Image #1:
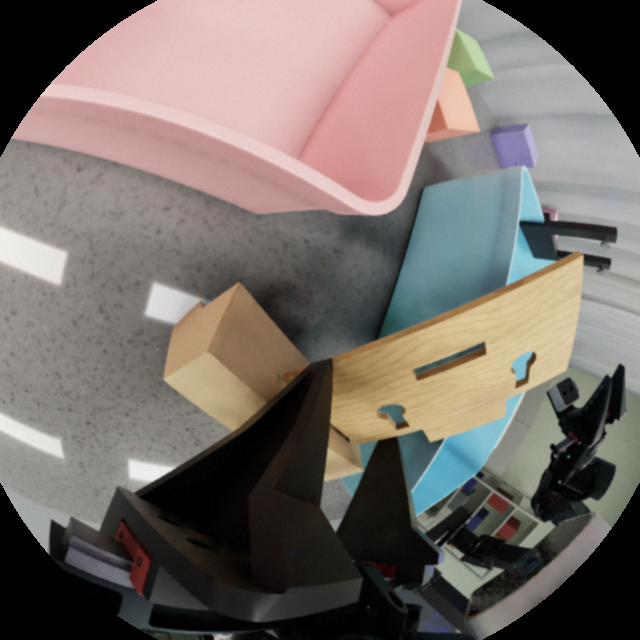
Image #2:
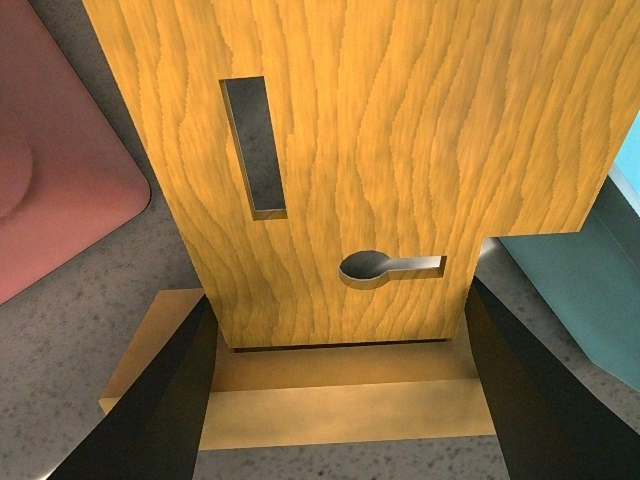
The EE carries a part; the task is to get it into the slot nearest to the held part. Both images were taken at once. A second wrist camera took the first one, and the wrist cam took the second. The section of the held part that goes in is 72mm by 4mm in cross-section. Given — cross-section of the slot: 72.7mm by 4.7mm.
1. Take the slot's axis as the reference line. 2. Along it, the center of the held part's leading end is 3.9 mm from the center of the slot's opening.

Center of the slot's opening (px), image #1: [319, 415]
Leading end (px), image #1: [326, 416]
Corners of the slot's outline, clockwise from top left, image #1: [277, 373], [348, 436], [349, 443], [277, 381]
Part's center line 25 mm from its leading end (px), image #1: [371, 405]
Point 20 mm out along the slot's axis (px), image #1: [354, 402]
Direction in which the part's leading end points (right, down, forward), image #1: [-0.84, 0.37, 0.40]
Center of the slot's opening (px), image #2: [340, 341]
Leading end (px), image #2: [340, 338]
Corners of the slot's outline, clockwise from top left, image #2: [232, 342], [448, 330], [452, 341], [229, 353]
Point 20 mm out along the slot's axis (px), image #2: [339, 294]
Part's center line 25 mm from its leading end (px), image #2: [336, 285]
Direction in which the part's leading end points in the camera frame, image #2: [0.08, 0.76, 0.65]
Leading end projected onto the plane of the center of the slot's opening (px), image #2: [340, 346]
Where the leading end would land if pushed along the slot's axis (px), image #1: [319, 418]
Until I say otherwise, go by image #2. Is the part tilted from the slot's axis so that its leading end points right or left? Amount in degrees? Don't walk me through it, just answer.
1° right
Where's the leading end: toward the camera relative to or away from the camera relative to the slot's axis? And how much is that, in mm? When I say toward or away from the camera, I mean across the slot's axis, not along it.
2.2 mm toward
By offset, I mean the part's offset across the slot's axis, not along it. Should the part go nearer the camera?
No
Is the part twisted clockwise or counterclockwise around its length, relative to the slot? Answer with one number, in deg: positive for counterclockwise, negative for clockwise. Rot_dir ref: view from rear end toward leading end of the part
-2
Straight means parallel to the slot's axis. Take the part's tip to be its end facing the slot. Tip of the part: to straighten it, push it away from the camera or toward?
Toward
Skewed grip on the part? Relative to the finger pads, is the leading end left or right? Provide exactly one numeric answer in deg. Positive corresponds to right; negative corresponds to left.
0
